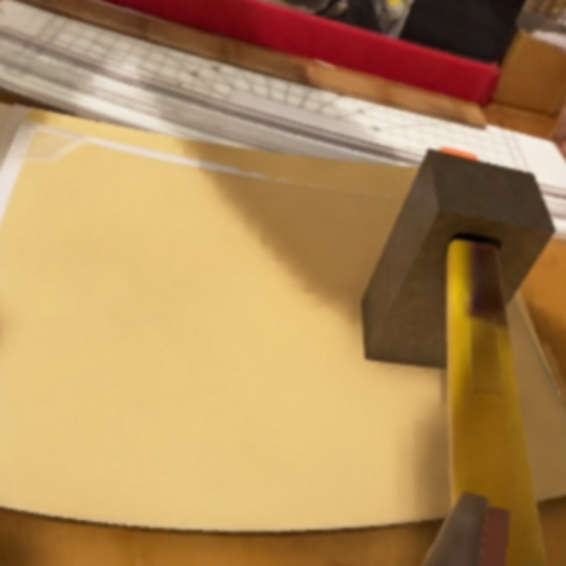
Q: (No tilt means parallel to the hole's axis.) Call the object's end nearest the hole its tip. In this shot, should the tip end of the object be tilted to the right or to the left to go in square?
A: It should be tilted to the left.

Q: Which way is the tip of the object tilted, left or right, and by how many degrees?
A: Right, 5.0 degrees

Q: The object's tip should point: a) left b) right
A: a

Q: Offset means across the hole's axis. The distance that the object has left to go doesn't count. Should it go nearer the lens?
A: No

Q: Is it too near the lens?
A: Yes

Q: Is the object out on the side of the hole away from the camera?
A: No

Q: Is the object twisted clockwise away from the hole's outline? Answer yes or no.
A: No

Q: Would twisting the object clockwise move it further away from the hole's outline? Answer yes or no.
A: No

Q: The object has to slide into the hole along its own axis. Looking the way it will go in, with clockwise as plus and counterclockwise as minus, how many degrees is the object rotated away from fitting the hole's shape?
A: -10.9°

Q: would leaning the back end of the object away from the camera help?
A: yes

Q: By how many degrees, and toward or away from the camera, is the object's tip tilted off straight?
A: 14.3 degrees, away from the camera.

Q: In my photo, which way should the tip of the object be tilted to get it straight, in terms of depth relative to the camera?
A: Toward the camera
